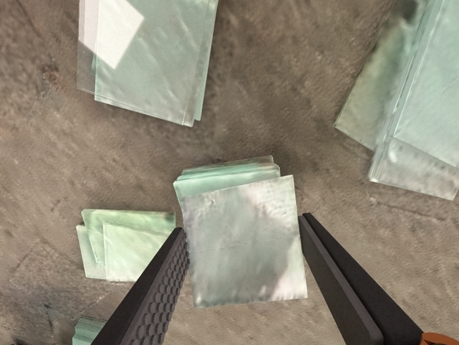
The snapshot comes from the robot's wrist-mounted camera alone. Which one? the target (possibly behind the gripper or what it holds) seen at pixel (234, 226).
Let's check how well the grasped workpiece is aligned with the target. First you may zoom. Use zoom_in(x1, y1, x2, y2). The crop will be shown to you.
zoom_in(120, 120, 330, 330)
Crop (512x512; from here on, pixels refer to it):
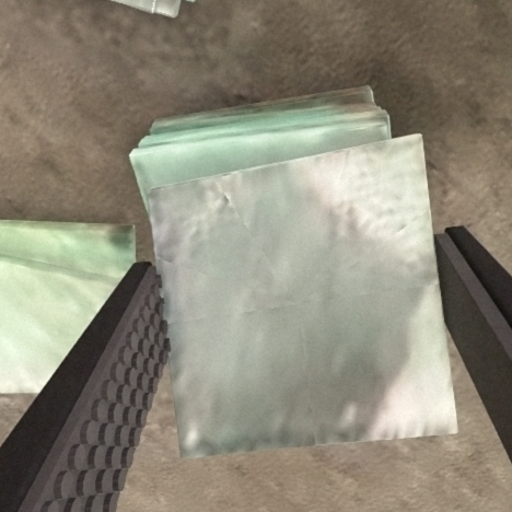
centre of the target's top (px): (278, 260)
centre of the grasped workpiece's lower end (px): (298, 295)
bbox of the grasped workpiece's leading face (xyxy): [148, 136, 456, 450]
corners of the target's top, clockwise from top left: (127, 156), (389, 118), (407, 348), (191, 371)
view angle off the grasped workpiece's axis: 19.4 degrees
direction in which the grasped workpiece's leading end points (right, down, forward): [0.08, 0.00, 1.00]
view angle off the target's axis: 36.7 degrees
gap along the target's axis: 13 mm
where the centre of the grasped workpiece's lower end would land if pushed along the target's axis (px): (296, 259)
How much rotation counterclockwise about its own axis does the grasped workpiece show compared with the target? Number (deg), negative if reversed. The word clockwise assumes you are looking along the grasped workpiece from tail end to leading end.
-1.0
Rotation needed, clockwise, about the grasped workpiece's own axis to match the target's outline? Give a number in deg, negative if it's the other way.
-1.0
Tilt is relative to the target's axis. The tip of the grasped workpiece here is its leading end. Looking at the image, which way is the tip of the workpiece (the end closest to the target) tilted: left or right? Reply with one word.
right
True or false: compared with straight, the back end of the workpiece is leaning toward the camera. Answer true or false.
true
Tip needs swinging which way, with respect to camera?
Toward the camera.
